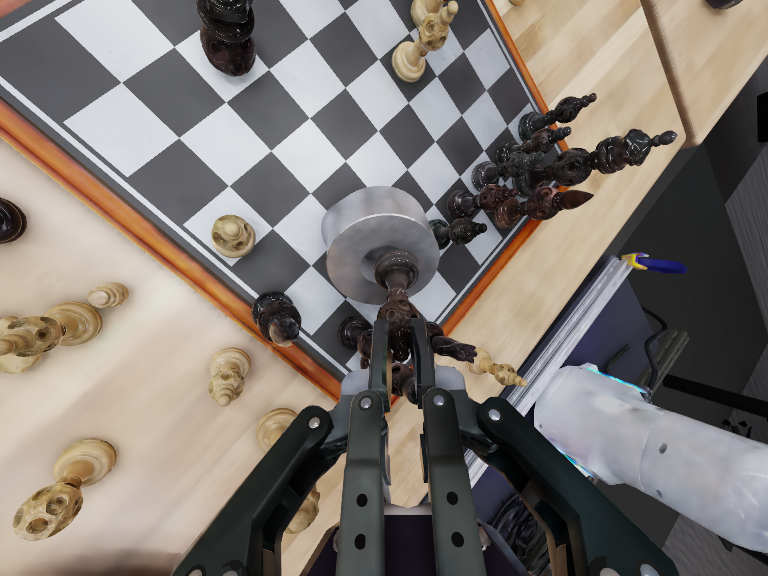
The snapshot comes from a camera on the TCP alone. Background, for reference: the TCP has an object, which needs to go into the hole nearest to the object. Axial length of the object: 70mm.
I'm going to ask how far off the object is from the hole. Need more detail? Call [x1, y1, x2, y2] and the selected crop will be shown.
[280, 240, 490, 450]
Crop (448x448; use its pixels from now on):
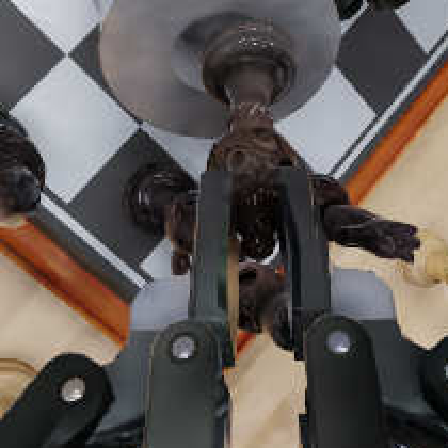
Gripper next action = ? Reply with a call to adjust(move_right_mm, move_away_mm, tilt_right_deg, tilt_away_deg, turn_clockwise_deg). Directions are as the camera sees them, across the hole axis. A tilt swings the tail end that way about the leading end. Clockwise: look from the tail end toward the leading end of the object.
adjust(-7.7, 1.2, 6, 0, 0)
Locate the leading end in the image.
[248, 56]
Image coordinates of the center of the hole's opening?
[221, 54]
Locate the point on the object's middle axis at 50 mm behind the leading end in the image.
[255, 187]
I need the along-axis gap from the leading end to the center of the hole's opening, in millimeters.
5.3 mm
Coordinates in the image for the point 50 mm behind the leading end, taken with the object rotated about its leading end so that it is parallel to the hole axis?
[277, 184]
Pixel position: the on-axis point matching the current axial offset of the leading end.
[223, 64]
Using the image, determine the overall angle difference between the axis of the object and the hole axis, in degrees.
6.0 deg
